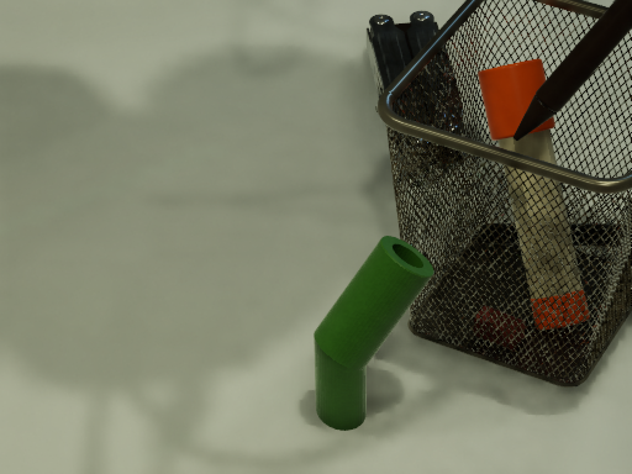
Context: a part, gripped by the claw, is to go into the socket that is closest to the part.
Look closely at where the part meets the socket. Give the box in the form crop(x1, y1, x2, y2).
crop(300, 20, 610, 330)
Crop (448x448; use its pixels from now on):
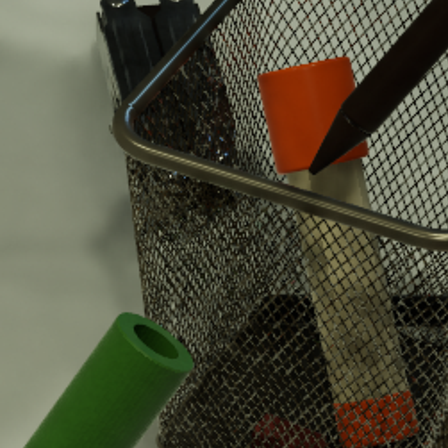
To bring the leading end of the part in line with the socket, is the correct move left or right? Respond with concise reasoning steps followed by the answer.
Leading end at (311, 172), socket at (156, 341)
Gap along the axis ≈ 56.0 mm
Pushed straight in, it lands at (179, 353)
Its miss has a component of 25.8 px right
Scale that way ≈ 4.14 px/mm
Offset = 25.8 / 4.14 = 6.2 mm
Final answer: Left
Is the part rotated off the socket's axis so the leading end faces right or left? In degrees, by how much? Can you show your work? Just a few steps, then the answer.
Leading end at (311, 172)
30 mm back along its center line: (393, 77)
If it were straight, that would be at (384, 72)
The difference has a component of 10.6 px right
At about 4.3 px/mm, that's 10.6 / 4.3 = 2.5 mm
Its tail end leans asin(2.5 / 30) = 5° that way, so its leading end points left
Final answer: Left, 5°
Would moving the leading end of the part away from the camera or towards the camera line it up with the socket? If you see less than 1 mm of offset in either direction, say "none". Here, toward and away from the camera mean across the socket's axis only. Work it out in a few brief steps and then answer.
Leading end at (311, 172), socket at (156, 341)
Gap along the axis ≈ 56.0 mm
Pushed straight in, it lands at (179, 353)
Its miss has a component of 4.3 px away from the camera
Scale that way ≈ 1.41 px/mm
Offset = 4.3 / 1.41 = 3.0 mm
Final answer: Towards
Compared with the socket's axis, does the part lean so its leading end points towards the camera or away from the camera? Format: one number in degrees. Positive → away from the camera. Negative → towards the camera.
-3
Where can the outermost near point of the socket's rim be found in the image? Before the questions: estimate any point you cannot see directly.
(150, 348)
